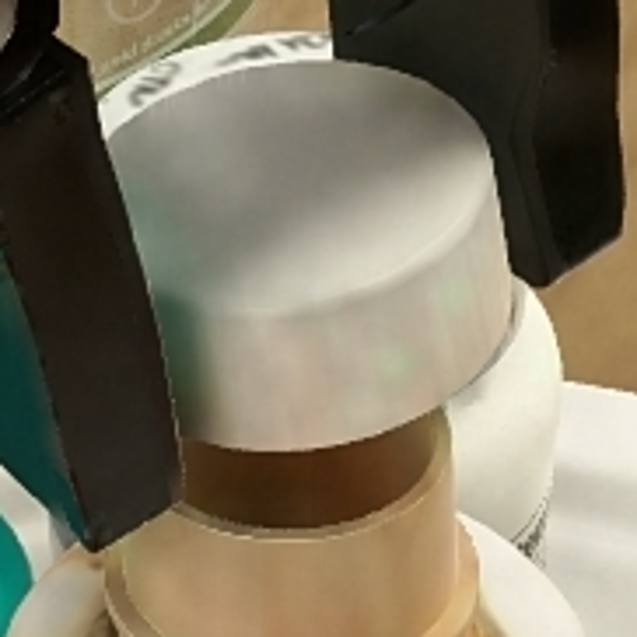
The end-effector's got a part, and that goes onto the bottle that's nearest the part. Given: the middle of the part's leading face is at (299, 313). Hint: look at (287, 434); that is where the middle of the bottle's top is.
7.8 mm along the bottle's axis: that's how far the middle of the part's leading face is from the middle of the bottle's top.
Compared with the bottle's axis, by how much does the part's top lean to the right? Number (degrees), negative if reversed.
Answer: -7

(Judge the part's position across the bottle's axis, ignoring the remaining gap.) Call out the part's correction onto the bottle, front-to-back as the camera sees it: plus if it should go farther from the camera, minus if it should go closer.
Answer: -3 mm

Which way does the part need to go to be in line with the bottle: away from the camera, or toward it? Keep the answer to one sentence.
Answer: It needs to go toward the camera.

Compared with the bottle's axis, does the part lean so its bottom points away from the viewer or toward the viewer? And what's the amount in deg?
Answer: 5° away

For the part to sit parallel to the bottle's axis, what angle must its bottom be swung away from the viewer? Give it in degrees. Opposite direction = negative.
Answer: -5
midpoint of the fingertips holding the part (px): (283, 334)
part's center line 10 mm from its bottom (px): (279, 191)
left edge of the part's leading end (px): (93, 332)
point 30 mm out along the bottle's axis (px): (284, 35)
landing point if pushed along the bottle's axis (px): (300, 409)
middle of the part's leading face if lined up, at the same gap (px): (286, 337)
